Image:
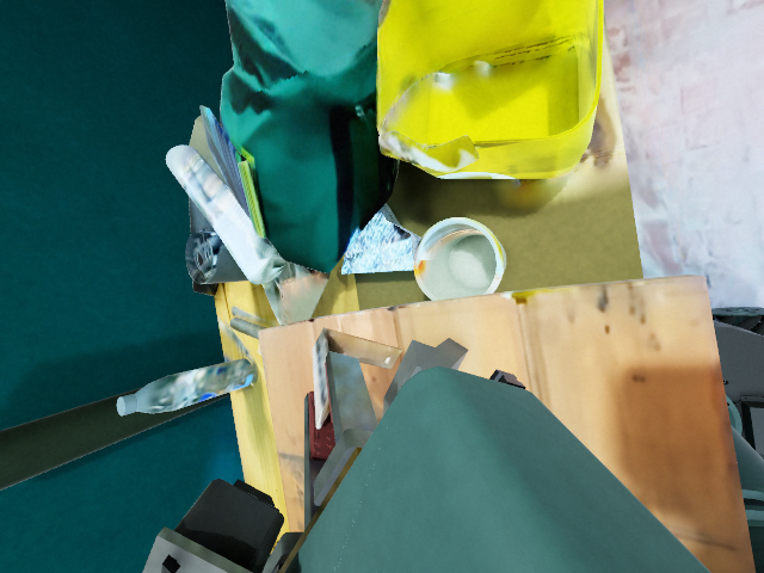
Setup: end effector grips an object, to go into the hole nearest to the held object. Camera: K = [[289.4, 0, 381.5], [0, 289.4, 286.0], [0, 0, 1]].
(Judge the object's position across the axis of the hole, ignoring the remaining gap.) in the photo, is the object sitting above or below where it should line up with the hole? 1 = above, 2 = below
1
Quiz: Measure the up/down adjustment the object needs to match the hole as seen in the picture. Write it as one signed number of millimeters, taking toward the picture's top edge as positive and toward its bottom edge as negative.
-9.1 mm
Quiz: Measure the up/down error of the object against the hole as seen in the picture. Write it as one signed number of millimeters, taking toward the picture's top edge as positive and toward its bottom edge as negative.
+9.1 mm
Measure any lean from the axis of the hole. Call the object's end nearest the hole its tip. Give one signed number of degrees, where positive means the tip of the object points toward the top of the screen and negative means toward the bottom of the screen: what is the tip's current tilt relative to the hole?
3
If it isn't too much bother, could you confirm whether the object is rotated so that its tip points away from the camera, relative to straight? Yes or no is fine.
Yes
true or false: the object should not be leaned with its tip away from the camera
true
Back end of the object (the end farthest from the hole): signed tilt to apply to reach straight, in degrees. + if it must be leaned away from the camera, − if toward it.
17°
